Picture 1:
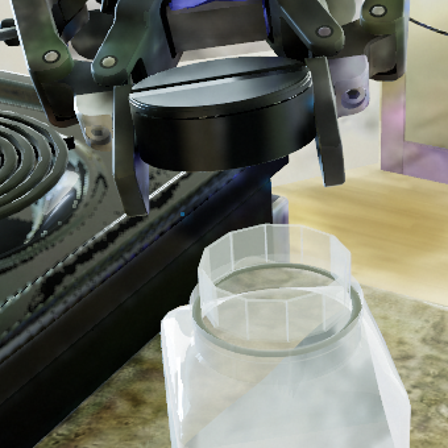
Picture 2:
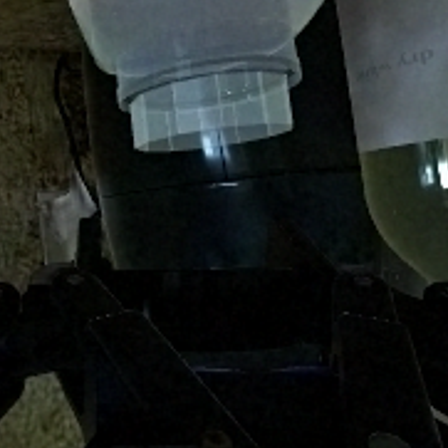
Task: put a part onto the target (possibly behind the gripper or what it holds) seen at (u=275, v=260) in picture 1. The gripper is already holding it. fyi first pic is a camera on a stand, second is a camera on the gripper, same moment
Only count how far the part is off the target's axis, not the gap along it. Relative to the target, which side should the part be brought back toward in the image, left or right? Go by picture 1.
Right

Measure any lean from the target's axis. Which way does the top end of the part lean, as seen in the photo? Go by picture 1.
Left

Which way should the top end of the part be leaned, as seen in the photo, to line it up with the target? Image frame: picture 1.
Right

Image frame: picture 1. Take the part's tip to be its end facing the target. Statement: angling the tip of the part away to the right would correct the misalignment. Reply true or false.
false

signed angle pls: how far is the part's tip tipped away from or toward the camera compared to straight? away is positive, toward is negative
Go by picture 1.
-7°

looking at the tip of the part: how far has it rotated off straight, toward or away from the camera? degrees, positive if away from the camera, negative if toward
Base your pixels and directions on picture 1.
-7°

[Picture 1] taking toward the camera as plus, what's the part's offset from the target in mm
-8 mm
